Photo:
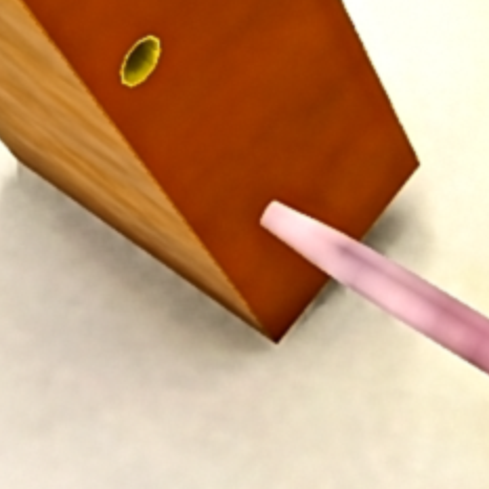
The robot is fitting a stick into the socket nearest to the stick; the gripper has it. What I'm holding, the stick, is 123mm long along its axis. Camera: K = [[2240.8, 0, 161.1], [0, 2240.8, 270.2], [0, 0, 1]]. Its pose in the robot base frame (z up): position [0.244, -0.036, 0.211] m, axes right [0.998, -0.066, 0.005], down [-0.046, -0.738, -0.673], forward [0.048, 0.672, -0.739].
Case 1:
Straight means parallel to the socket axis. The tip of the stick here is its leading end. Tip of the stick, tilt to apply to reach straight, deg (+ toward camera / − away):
-11°
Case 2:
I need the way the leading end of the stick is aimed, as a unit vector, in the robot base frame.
[-0.77, 0.63, 0.12]
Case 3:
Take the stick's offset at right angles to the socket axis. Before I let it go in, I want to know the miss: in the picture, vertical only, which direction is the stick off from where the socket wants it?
Down
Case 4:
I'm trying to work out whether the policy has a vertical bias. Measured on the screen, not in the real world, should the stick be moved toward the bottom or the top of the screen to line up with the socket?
Top
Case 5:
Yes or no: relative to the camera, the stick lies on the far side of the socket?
No
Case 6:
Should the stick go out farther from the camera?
Yes
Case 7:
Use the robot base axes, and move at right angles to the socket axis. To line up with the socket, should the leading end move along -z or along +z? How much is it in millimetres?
1.1 mm +z
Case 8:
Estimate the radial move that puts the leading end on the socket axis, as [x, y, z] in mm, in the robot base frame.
[4.2, 3.8, 1.1]
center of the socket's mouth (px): (140, 61)
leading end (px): (268, 212)
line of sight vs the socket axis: 59°
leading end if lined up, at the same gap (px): (309, 172)
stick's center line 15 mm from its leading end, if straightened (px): (393, 297)
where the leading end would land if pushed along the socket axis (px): (99, 98)
